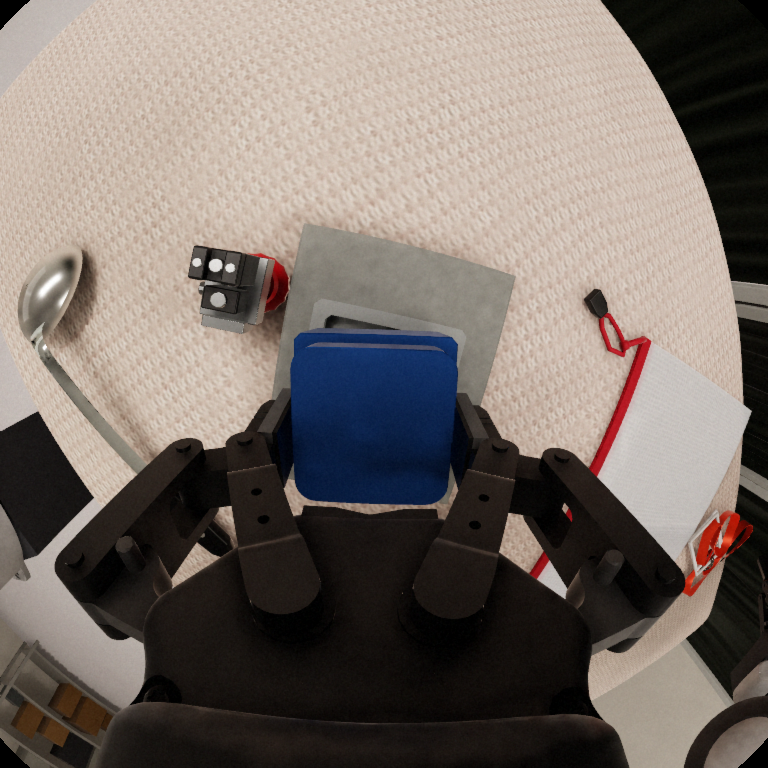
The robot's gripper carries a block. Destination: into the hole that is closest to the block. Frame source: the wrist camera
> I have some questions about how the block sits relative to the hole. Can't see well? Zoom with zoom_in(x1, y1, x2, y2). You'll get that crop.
zoom_in(240, 250, 550, 560)
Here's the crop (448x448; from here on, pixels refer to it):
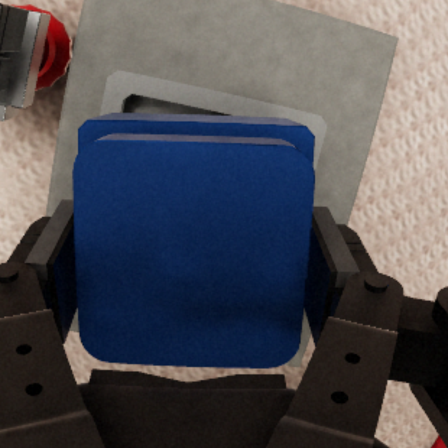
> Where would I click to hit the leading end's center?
(195, 209)
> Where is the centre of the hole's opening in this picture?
(196, 203)
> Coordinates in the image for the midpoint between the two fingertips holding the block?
(193, 237)
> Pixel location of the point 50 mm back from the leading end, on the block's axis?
(191, 259)
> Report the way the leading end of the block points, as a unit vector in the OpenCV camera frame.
[0.00, -0.20, 0.98]
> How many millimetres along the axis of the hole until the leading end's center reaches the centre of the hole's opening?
7.3 mm
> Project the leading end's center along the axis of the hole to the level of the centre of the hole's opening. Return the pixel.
(194, 203)
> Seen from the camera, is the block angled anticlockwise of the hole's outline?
Yes
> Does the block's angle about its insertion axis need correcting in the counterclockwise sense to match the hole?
No.
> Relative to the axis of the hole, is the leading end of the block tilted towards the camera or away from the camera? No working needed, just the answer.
away
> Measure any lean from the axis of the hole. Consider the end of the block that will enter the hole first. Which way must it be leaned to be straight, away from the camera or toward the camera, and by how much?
Toward the camera, 5°
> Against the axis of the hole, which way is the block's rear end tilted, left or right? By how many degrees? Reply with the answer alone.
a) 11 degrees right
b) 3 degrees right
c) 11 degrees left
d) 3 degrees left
d
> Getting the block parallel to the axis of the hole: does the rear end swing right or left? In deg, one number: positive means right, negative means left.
3
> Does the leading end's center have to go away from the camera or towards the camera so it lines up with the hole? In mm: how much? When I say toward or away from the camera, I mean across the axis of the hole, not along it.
away, 0.4 mm
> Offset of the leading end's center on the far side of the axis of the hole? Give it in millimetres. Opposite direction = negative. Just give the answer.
-0.4
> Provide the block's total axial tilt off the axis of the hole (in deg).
6 degrees
